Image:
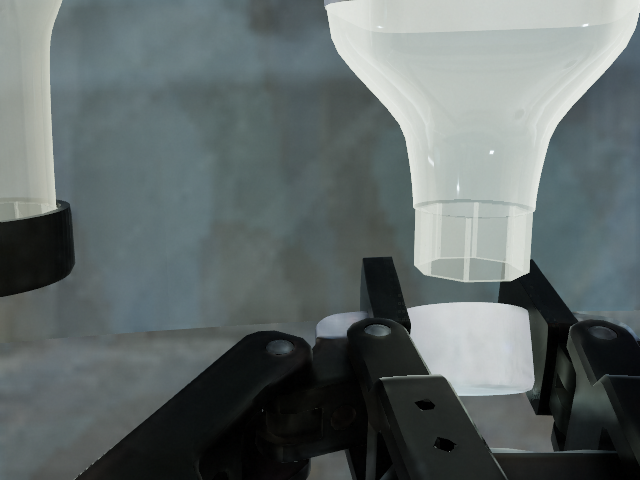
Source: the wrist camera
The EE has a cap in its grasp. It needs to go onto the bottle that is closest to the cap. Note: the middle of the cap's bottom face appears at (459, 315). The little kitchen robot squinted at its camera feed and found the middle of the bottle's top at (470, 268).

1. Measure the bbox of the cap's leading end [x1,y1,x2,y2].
[392, 302, 528, 326]
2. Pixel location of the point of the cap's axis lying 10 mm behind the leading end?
(461, 359)
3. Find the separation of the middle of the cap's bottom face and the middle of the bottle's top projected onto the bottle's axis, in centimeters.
1.13
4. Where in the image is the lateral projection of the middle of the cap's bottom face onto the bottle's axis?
(467, 316)
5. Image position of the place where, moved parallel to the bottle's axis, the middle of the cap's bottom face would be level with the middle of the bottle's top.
(461, 267)
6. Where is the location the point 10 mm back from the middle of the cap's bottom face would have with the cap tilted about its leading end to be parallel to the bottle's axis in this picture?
(457, 357)
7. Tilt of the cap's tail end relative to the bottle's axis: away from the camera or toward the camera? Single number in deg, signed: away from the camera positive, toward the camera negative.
-28
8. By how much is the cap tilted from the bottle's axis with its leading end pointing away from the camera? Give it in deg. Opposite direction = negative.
+28
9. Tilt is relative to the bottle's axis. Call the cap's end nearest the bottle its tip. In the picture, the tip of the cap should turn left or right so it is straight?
right
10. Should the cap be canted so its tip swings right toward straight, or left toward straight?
Right
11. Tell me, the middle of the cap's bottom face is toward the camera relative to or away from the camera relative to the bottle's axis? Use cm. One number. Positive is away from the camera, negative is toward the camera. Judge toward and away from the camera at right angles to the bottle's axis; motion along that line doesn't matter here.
+0.06
